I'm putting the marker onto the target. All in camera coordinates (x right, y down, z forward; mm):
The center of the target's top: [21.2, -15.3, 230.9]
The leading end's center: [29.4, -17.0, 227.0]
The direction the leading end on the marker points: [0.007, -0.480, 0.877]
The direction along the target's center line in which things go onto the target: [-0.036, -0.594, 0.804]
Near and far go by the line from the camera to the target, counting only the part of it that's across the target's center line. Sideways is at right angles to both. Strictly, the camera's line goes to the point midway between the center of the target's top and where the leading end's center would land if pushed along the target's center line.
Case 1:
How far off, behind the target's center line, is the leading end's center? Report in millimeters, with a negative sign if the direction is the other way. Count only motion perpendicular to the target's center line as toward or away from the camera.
-1.5
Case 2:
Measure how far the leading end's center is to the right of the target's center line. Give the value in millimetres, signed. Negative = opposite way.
+8.8
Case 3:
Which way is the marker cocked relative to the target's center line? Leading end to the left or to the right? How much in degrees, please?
0°
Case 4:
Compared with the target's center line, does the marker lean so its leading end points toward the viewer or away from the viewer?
Away
